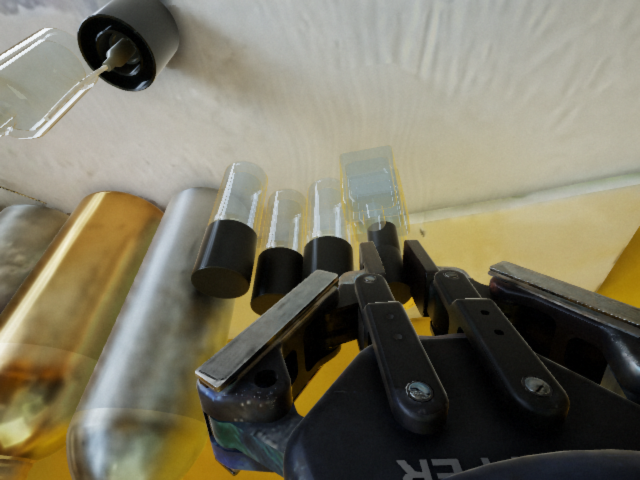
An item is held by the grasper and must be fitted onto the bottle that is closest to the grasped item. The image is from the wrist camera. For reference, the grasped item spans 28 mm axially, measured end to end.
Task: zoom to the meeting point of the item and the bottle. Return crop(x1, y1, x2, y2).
crop(330, 200, 470, 340)
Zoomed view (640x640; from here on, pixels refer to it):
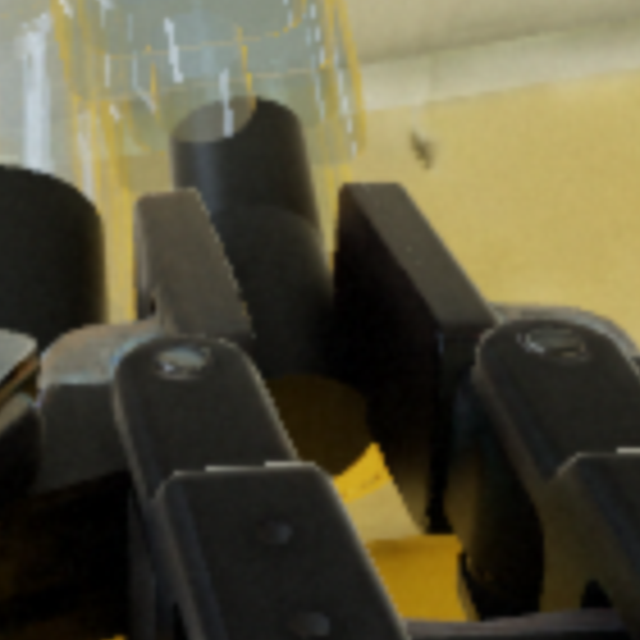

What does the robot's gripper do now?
Swing the item's tail end 4 degrees to the left and 10 degrees away from the viewer, pivoting on its leading end. Move the item 2.2 mm to the left and 6.8 mm toward the viewer. Then slide it straight on.

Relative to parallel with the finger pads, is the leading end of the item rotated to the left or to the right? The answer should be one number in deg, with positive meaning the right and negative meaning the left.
0
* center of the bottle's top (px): (204, 109)
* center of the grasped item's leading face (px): (244, 266)
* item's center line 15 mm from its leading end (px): (266, 354)
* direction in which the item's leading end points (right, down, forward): [-0.02, -0.62, 0.78]
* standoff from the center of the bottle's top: 20.1 mm
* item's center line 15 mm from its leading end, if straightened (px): (258, 370)
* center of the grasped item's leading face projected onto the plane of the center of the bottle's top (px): (226, 142)
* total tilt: 11 degrees
